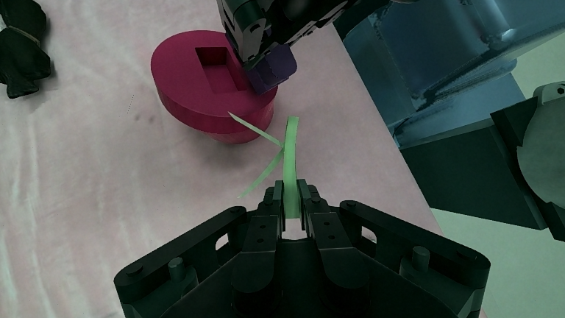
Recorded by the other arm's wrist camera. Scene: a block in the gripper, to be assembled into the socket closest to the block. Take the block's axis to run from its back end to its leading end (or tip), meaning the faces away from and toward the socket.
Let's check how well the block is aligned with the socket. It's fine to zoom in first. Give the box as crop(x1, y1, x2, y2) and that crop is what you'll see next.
crop(170, 0, 370, 200)
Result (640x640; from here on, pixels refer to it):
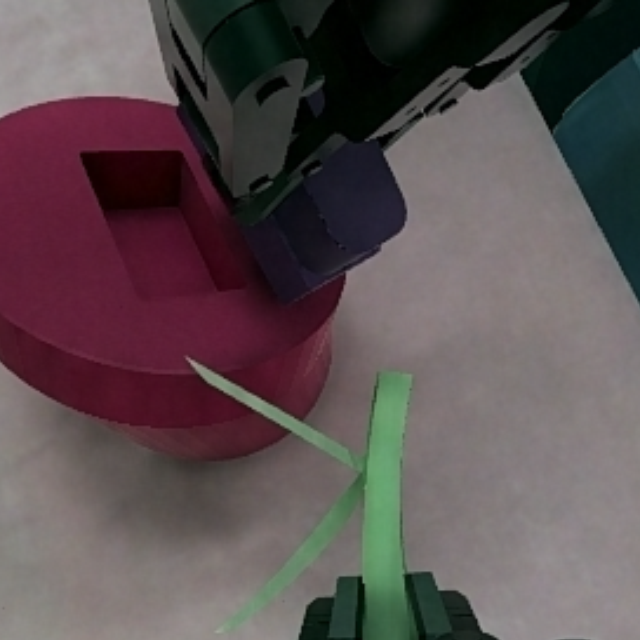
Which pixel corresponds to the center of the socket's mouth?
(162, 219)
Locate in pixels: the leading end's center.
(270, 194)
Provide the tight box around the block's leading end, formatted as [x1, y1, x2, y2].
[173, 77, 354, 307]
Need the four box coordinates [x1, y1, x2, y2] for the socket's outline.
[77, 149, 248, 301]
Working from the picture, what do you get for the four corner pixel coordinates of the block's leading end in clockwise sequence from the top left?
(173, 108), (257, 77), (354, 267), (283, 307)
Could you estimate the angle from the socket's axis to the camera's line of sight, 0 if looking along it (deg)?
50
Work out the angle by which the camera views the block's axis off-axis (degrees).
33
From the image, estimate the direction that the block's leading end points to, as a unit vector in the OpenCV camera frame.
[-0.51, -0.02, 0.86]
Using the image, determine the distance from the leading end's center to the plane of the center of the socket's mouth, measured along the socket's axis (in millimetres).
19
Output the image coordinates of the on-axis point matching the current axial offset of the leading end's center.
(163, 165)
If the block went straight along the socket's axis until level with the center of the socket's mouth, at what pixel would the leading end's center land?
(261, 243)
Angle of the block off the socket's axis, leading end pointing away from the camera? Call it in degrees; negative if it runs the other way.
27
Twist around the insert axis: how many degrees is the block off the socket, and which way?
20°, counterclockwise
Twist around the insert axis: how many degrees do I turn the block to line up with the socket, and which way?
20°, clockwise
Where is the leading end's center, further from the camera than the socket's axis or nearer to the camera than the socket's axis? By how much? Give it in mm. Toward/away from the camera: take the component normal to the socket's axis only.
1 mm nearer
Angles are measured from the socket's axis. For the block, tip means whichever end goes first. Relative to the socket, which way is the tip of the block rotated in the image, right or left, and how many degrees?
Left, 15 degrees
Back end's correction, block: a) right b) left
b
